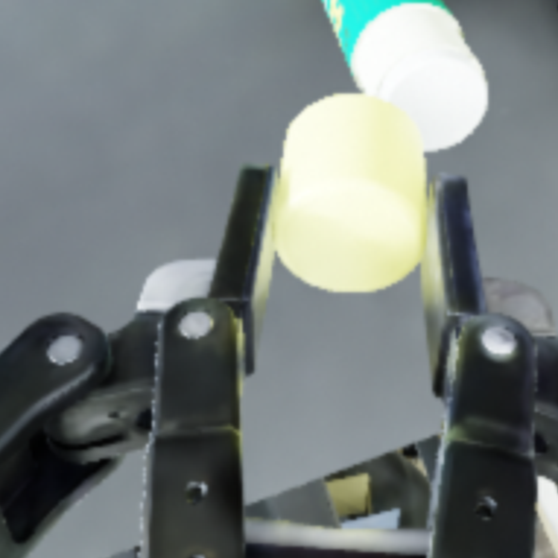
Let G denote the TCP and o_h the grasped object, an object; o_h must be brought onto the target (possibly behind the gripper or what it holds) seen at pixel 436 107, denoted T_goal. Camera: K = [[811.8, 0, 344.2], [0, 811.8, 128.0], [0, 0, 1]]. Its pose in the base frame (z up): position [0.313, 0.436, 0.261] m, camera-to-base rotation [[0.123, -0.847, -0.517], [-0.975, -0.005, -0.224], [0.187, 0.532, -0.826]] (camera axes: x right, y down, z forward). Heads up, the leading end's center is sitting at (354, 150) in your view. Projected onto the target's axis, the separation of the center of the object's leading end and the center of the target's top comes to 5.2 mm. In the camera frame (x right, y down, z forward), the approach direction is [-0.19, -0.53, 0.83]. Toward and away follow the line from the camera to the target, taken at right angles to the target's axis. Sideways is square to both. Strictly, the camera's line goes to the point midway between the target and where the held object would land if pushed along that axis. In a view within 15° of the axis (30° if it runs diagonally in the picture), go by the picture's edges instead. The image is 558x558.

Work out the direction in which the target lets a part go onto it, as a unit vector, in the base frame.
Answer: [0.00, 0.00, -1.00]
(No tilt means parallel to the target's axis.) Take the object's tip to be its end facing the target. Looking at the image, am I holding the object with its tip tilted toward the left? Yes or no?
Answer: No
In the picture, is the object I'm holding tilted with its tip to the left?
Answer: No
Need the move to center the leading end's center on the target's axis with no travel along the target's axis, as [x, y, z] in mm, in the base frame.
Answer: [8.3, -19.3, 0.0]
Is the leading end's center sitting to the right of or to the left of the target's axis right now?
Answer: Left
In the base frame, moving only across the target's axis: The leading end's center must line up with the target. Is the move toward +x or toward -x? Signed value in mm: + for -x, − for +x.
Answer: -8
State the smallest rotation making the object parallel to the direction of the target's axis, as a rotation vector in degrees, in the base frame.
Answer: [13, 6, 0]
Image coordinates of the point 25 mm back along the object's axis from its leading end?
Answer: (349, 228)
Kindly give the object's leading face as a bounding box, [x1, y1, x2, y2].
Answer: [285, 93, 423, 201]
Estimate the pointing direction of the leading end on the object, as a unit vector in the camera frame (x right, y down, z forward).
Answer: [0.04, -0.60, 0.80]
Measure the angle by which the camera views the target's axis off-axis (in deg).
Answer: 36 deg
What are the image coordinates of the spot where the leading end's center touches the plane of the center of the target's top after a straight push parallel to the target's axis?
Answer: (349, 137)
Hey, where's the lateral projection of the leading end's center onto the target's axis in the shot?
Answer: (443, 119)
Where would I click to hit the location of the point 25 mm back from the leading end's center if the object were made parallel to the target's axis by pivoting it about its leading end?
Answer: (379, 220)
